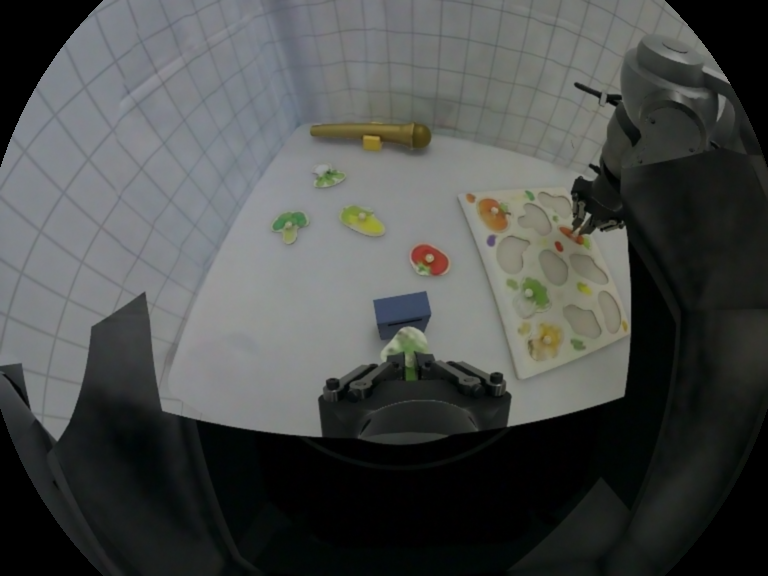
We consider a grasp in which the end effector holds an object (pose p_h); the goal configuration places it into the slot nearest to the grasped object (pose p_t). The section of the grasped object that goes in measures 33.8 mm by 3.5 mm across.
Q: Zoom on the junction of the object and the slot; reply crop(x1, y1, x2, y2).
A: crop(350, 290, 460, 400)
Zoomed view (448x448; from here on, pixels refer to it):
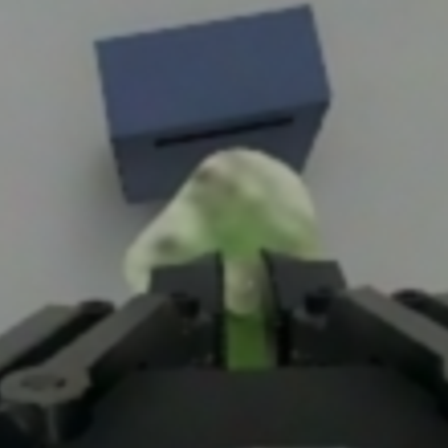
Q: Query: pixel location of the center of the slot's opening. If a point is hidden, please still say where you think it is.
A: (223, 132)
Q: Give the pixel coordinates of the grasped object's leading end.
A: (229, 153)
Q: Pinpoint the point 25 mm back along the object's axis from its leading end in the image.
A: (239, 244)
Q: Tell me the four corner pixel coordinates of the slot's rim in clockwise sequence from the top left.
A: (151, 141), (295, 116), (293, 123), (152, 147)
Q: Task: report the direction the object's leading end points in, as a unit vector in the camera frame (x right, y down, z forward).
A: [-0.04, -0.72, 0.70]
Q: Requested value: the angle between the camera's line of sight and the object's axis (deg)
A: 55
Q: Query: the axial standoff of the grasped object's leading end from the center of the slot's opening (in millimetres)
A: 10.6
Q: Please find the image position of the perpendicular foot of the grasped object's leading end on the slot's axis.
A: (230, 172)
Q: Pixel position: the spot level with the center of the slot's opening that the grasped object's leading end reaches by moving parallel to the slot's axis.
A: (221, 111)
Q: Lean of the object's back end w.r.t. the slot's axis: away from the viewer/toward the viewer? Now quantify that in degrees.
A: 22° toward
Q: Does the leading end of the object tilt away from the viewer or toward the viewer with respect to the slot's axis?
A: Away
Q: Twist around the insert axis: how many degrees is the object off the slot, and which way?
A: 8°, counterclockwise
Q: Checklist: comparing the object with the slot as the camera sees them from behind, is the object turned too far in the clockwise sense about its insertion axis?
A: No
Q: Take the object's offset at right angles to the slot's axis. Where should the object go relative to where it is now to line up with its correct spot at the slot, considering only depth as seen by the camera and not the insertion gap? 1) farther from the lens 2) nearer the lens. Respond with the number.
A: 1
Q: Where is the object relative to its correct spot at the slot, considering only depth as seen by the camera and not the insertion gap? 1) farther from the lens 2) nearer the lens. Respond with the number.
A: 2
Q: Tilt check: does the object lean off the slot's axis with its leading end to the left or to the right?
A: Right
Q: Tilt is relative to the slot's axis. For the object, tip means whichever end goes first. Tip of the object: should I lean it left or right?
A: Left.
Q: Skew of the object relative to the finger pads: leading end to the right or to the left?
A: Left
